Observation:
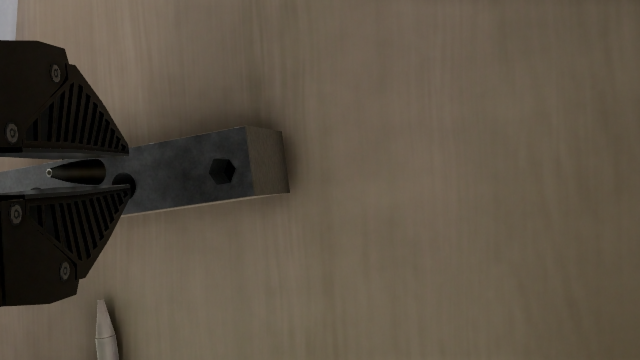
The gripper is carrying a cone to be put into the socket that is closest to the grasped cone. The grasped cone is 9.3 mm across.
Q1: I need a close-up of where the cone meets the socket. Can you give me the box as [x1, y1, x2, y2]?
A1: [20, 90, 150, 220]
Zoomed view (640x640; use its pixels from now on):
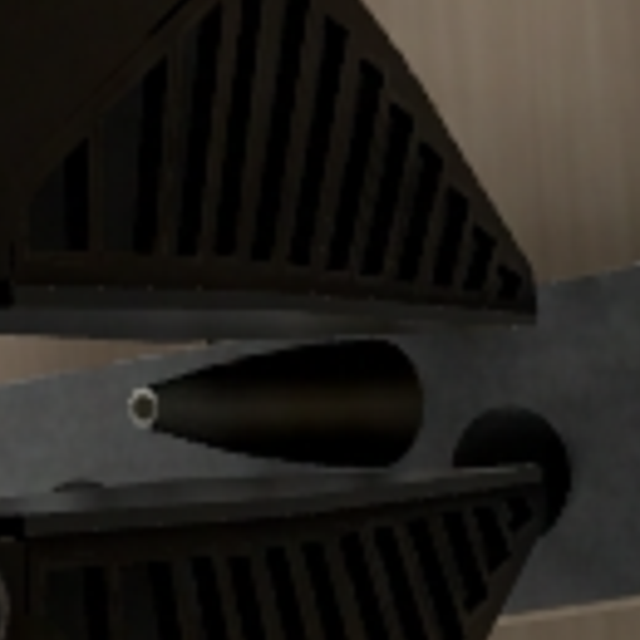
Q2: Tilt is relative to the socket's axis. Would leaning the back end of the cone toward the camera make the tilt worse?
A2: No
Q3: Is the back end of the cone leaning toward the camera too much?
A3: No
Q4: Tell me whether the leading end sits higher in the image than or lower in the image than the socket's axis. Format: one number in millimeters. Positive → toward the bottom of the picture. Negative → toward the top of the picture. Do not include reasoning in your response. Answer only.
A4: -5.6
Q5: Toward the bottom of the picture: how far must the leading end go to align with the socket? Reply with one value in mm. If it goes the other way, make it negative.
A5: 5.6
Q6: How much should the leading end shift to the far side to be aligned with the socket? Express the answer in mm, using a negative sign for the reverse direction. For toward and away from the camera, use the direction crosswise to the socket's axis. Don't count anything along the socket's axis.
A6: 0.3
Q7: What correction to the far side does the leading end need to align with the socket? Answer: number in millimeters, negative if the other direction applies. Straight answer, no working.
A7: 0.3
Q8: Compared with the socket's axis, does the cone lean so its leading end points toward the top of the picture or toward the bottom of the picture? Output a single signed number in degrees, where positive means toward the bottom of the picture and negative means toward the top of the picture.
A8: -1
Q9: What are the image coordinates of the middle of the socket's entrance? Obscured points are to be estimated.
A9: (509, 476)
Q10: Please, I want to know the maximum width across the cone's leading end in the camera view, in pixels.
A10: 130 px
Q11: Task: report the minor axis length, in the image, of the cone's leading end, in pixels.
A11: 98 px
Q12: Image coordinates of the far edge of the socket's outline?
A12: (450, 477)
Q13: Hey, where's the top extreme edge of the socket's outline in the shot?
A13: (508, 405)
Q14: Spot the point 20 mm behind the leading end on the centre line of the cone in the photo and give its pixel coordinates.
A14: (144, 408)
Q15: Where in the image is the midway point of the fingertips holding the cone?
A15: (348, 404)
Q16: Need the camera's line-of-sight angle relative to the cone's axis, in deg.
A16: 45°
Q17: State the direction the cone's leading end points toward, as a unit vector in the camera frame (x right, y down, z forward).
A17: [0.40, -0.03, 0.92]
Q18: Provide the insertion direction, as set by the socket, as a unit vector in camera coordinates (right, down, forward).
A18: [0.32, -0.01, 0.95]
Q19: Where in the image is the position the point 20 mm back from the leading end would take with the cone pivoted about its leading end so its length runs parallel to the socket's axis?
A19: (164, 403)
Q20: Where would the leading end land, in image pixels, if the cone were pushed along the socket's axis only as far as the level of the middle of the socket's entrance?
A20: (511, 403)
